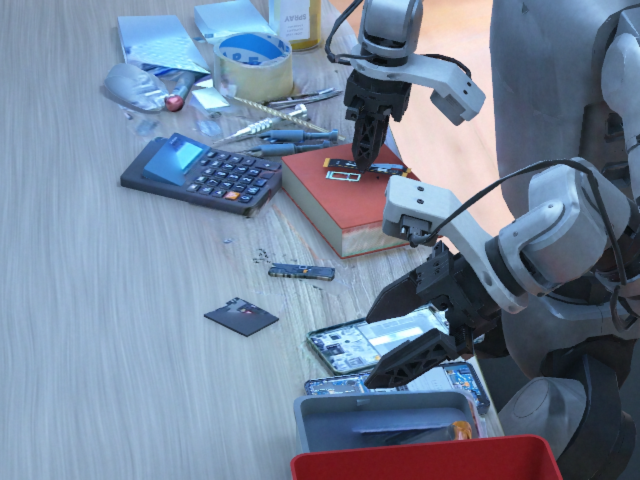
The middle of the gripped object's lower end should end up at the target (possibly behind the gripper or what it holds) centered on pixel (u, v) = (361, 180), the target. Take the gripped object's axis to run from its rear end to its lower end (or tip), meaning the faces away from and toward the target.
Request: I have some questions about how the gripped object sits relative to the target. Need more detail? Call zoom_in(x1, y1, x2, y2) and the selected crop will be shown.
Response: zoom_in(200, 0, 490, 290)
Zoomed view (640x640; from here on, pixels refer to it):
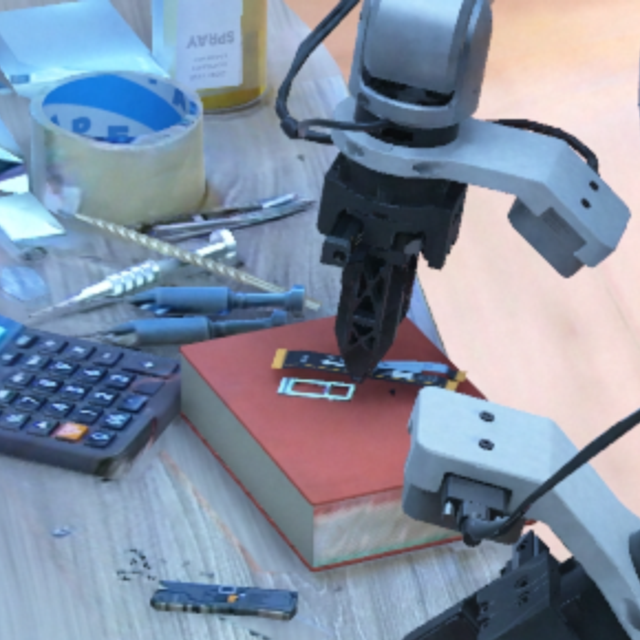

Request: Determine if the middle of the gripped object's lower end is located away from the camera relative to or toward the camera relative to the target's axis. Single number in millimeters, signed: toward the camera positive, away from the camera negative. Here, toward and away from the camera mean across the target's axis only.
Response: -8.8

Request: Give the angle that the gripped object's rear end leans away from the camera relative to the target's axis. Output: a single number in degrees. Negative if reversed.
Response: 0

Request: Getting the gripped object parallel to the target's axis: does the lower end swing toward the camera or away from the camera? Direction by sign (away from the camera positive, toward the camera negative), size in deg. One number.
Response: 0

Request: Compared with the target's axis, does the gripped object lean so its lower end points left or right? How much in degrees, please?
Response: left, 1 degree

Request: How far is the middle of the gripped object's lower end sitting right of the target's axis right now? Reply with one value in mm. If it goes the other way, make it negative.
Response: 5.1

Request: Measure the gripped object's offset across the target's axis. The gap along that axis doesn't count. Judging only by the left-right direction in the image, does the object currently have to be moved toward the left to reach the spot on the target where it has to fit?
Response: Yes
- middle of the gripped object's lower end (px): (367, 372)
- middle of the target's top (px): (356, 398)
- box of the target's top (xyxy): [177, 301, 543, 505]
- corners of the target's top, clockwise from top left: (177, 345), (395, 301), (543, 454), (312, 505)
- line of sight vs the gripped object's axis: 61 degrees
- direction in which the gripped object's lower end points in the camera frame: [-0.01, 0.86, 0.52]
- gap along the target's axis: 9.4 mm
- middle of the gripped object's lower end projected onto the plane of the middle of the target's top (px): (366, 389)
